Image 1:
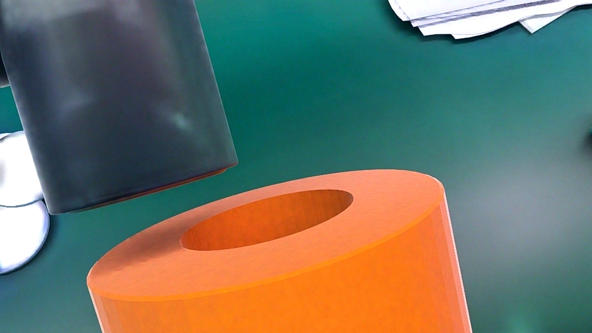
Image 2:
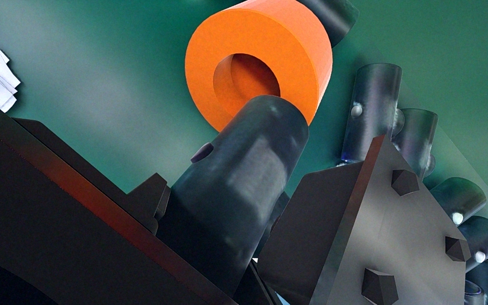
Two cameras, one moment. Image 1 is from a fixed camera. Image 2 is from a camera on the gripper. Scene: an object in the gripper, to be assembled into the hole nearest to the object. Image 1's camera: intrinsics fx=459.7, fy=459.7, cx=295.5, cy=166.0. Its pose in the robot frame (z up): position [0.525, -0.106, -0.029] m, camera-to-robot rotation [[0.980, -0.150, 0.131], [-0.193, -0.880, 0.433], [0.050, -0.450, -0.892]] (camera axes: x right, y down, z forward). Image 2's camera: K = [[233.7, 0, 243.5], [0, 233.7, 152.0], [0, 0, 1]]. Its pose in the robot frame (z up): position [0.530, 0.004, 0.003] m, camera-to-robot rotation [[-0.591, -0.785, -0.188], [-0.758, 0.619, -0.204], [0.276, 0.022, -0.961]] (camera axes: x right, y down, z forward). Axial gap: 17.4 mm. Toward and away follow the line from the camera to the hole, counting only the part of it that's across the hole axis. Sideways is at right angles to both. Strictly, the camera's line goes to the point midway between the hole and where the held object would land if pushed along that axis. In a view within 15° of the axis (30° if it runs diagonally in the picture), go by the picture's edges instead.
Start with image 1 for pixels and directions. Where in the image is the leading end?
(151, 191)
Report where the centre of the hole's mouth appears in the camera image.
(266, 215)
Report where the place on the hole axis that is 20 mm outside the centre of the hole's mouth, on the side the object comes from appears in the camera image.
(250, 151)
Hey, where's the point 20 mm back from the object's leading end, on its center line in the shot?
(129, 116)
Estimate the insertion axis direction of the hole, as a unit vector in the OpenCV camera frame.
[0.23, 0.96, 0.14]
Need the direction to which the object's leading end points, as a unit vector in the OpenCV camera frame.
[0.26, 0.96, 0.06]
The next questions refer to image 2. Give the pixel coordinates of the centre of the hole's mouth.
(245, 91)
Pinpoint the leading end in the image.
(274, 126)
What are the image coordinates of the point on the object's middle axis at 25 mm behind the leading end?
(257, 150)
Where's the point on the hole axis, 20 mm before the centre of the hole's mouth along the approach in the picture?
(232, 104)
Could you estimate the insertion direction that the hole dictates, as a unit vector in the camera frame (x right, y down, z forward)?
[0.42, -0.61, 0.68]
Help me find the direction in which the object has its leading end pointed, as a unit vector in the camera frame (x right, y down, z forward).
[0.46, -0.64, 0.61]
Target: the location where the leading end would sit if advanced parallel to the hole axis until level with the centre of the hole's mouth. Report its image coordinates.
(282, 113)
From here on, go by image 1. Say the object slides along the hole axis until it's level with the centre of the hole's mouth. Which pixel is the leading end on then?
(169, 254)
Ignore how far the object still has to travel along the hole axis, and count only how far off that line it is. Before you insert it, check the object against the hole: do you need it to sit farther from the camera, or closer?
Farther
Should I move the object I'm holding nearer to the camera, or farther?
I should move it farther.
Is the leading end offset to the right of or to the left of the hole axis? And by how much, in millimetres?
29 mm left
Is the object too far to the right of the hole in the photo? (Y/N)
N
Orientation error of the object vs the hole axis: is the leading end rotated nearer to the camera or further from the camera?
Nearer
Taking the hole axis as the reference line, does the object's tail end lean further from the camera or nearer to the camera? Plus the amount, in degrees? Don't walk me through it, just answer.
5 deg further
